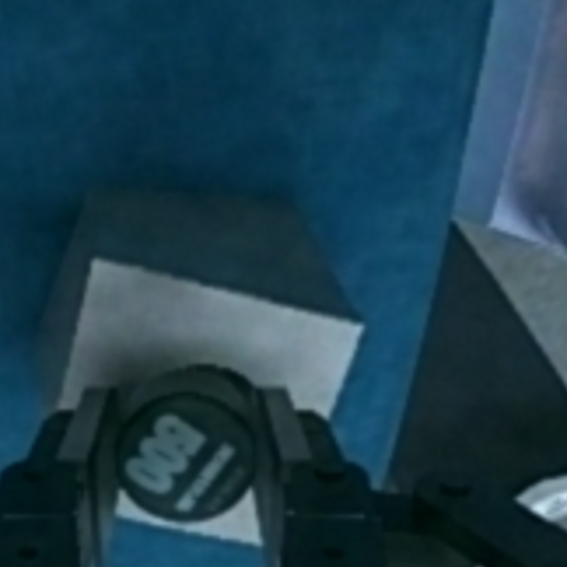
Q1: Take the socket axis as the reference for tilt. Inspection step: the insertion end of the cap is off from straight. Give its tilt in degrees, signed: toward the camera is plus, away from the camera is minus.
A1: -6°

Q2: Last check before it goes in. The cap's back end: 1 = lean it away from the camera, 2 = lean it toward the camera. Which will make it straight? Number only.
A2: 1

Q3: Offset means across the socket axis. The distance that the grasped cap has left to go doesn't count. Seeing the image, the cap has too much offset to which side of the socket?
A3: The left

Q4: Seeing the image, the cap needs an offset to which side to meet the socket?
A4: The right
